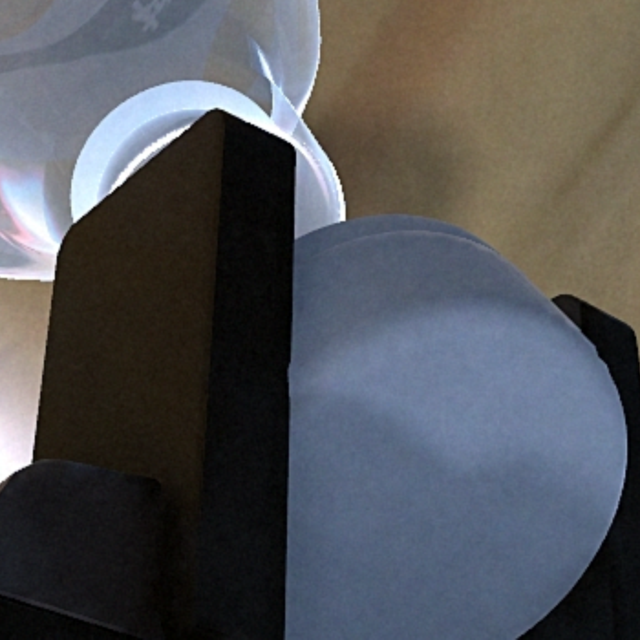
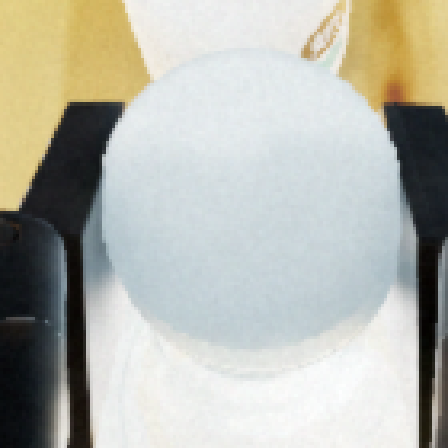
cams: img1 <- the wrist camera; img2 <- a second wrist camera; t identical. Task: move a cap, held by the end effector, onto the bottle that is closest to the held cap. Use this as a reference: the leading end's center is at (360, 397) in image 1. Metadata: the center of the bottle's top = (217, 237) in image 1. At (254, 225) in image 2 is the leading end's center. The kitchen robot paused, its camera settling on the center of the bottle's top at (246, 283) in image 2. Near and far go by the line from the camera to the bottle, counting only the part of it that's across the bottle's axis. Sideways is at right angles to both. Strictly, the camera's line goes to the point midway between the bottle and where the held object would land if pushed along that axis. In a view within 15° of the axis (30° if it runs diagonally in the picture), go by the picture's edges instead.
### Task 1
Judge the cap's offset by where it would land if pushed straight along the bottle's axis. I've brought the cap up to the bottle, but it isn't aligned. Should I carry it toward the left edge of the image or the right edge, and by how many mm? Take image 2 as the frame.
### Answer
The left edge, 2.3 mm

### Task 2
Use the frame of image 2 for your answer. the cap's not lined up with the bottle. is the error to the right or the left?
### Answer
to the right

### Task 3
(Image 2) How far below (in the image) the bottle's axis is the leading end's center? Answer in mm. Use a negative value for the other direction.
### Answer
-0.6

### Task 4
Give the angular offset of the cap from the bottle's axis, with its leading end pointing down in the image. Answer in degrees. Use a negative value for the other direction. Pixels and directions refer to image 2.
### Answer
1
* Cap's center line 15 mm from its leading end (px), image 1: (443, 504)
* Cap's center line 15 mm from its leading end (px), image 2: (247, 187)
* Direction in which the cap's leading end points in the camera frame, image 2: [0.16, 0.45, 0.88]
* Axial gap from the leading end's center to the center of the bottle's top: 29.0 mm
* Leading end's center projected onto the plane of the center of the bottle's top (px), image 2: (264, 277)
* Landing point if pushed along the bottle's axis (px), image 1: (242, 240)

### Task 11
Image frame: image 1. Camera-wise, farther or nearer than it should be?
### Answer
Farther

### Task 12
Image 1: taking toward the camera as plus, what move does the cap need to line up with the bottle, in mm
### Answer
+1.7 mm
